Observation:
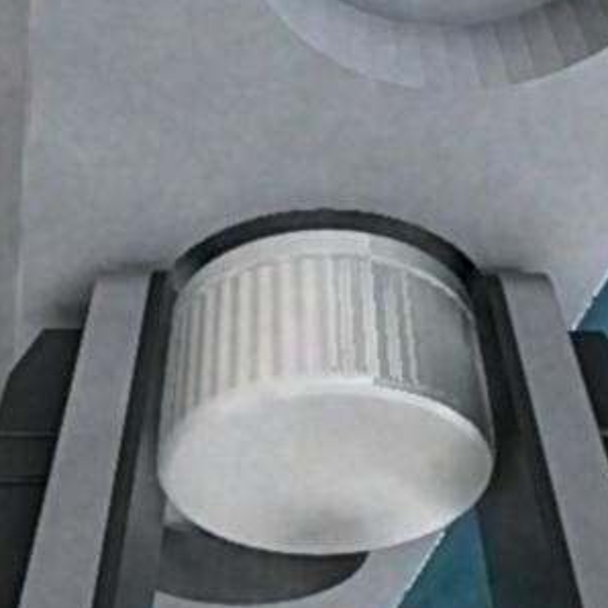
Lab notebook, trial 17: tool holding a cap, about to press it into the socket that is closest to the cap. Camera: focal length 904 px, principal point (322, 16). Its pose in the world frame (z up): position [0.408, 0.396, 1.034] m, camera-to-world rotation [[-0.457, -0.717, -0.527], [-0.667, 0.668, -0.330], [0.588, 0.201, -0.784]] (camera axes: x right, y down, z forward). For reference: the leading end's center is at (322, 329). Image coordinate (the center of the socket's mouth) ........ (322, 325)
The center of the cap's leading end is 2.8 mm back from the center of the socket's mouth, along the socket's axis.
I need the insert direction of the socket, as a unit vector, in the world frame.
[0.00, -0.65, -0.76]
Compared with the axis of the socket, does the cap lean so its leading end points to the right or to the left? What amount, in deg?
0°
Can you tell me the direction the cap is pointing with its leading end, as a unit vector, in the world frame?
[0.01, -0.65, -0.76]
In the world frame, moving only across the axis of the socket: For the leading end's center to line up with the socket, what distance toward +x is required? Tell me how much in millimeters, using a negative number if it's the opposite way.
-3.0
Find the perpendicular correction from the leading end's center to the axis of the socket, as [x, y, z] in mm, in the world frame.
[-3.0, 1.2, -1.0]
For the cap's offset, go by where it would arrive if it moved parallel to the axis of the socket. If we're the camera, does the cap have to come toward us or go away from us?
away from us
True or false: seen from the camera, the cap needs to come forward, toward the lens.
False
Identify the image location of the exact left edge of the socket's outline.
(151, 329)
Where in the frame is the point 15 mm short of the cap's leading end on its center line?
(326, 467)
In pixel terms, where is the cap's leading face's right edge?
(473, 325)
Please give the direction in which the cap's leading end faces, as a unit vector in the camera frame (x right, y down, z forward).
[-0.02, -0.59, 0.81]
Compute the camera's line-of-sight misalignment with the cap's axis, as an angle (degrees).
55°
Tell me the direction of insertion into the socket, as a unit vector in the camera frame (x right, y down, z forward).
[-0.01, -0.59, 0.81]
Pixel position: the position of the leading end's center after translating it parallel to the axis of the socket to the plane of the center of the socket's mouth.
(322, 307)
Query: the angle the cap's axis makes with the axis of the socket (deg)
1°
